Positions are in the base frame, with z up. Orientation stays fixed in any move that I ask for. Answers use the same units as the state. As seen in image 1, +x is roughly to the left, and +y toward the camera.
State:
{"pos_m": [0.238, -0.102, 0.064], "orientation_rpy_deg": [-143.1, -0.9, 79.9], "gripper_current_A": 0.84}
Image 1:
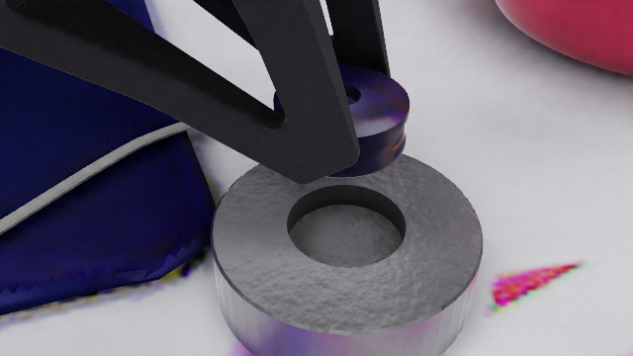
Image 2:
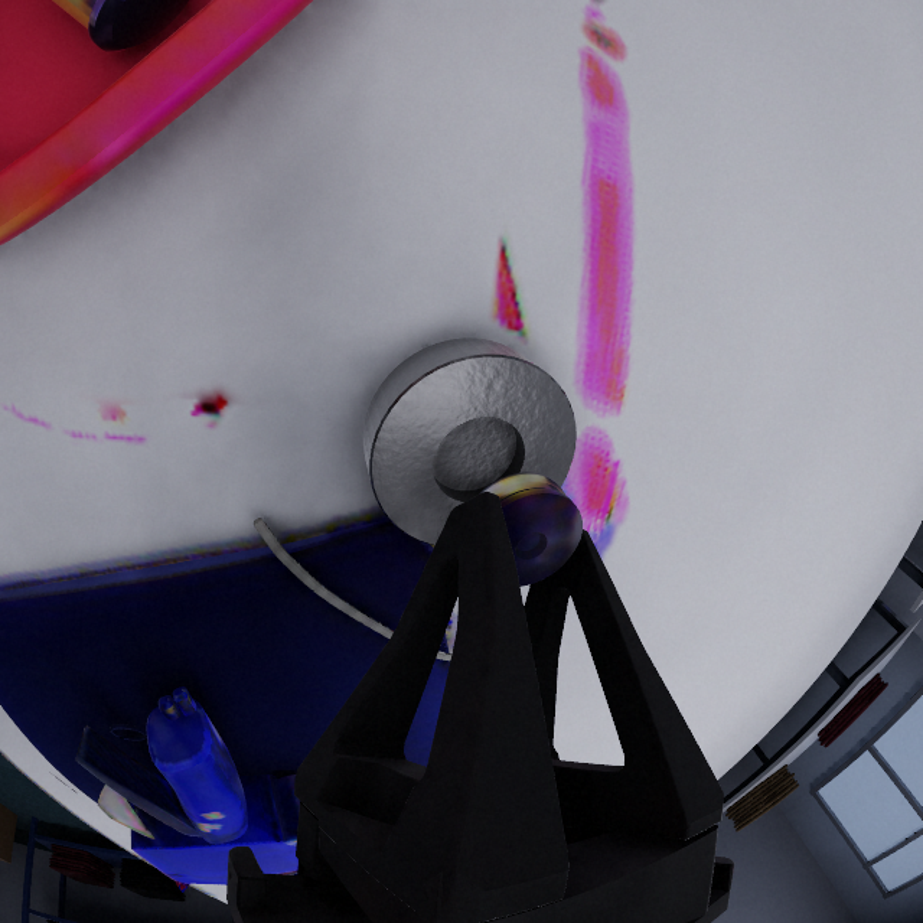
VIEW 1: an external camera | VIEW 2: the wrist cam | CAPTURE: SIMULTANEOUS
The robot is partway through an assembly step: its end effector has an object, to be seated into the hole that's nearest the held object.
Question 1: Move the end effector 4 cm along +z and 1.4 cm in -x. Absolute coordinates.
[0.224, -0.102, 0.104]

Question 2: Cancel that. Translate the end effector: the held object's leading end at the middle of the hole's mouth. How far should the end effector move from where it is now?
[-0.002, -0.001, -0.025]
